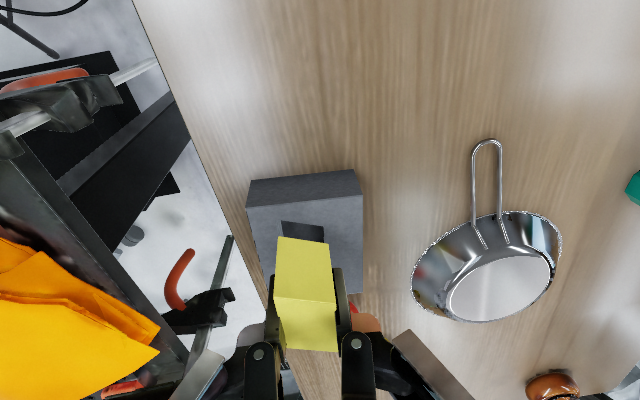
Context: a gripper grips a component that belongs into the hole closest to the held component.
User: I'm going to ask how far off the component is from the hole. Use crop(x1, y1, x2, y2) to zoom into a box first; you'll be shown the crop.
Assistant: crop(180, 140, 400, 360)
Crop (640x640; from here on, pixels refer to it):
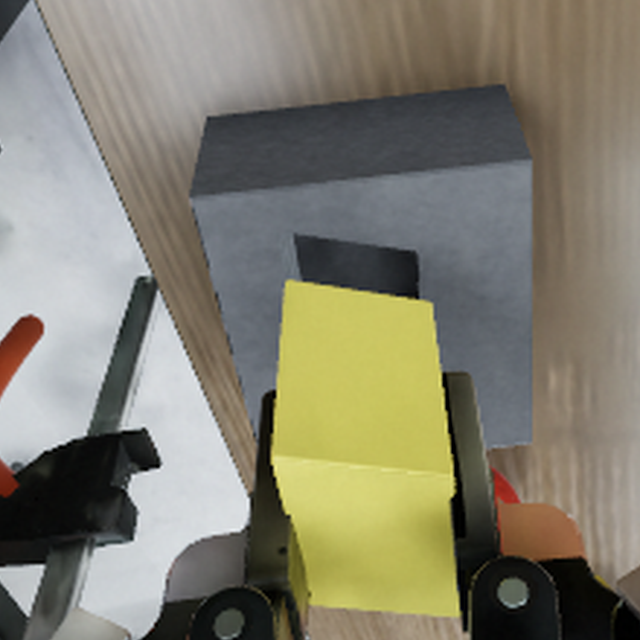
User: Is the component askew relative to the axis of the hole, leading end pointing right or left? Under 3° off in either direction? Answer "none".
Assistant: none
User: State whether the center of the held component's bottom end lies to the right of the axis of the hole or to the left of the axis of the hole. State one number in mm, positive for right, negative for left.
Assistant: +2
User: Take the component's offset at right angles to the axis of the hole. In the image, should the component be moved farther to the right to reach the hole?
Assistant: No
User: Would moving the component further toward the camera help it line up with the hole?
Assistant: No
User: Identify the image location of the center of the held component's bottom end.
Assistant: [370, 363]
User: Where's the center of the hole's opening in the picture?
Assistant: [358, 313]
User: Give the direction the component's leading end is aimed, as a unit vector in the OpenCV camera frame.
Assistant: [-0.06, -0.55, 0.83]
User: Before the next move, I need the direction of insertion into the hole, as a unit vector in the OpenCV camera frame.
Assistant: [-0.08, -0.56, 0.83]
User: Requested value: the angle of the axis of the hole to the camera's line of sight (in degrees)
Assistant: 43°
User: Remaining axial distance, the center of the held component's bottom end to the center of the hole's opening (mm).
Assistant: 24 mm
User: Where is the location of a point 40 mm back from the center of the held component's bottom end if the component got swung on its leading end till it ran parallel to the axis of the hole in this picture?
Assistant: [380, 545]
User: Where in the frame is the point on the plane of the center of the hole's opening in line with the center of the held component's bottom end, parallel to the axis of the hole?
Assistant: [365, 285]
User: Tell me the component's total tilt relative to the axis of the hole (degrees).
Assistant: 1°
